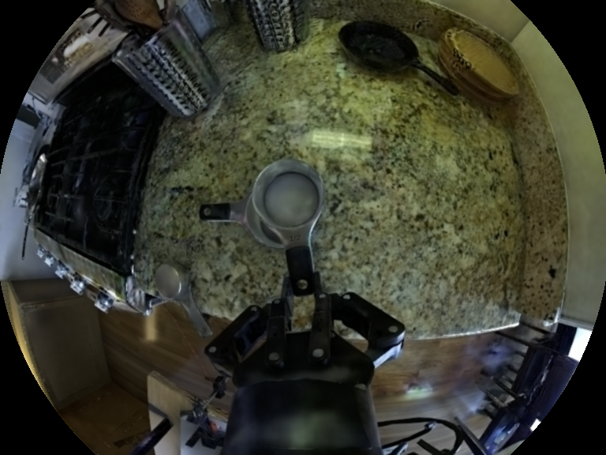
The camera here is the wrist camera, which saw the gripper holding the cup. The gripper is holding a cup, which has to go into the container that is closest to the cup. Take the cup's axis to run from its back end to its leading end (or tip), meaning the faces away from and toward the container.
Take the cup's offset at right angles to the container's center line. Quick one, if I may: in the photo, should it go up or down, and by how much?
Down, 12.7 mm
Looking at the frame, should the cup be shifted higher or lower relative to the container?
Lower
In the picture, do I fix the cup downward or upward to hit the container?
Fix it downward in the picture.
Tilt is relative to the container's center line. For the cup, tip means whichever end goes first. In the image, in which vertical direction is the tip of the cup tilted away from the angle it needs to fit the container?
Up
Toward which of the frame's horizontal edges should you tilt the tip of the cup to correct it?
Toward the bottom edge
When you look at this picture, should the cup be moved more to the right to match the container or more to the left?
left
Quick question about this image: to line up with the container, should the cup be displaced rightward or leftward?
It should be displaced leftward.
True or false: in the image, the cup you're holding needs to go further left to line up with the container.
True
